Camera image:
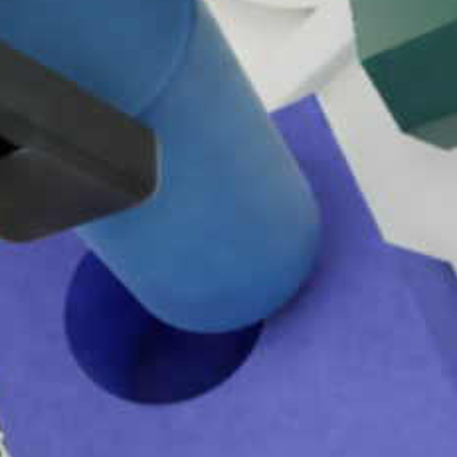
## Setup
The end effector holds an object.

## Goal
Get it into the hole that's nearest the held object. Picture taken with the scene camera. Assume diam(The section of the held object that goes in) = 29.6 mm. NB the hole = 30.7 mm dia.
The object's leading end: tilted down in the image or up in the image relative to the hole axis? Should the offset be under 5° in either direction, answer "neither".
neither
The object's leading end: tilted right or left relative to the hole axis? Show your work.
Leading end at (220, 239)
50 mm back along its center line: (101, 73)
If it were straight, that would be at (123, 81)
The difference has a component of 22.5 px left
At about 8.34 px/mm, that's 22.5 / 8.34 = 2.7 mm
Its rear end leans asin(2.7 / 50) = 3° that way, so its leading end points right
=> Right
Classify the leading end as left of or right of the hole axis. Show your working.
Leading end at (220, 239), hole at (163, 304)
Gap along the axis ≈ 1.6 mm
Pushed straight in, it lands at (223, 243)
Its miss has a component of 63.1 px right
Scale that way ≈ 6.74 px/mm
Offset = 63.1 / 6.74 = 9.4 mm
=> Right
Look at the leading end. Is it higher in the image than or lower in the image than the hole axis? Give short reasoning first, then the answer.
Leading end at (220, 239), hole at (163, 304)
Gap along the axis ≈ 1.6 mm
Pushed straight in, it lands at (223, 243)
Its miss has a component of 52.3 px up in the image
Scale that way ≈ 6.32 px/mm
Offset = 52.3 / 6.32 = 8.3 mm
=> Higher
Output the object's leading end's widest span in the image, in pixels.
204
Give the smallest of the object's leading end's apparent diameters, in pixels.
177
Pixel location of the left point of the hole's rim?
(64, 317)
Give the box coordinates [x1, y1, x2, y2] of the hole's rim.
[64, 208, 267, 404]
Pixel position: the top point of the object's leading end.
(216, 150)
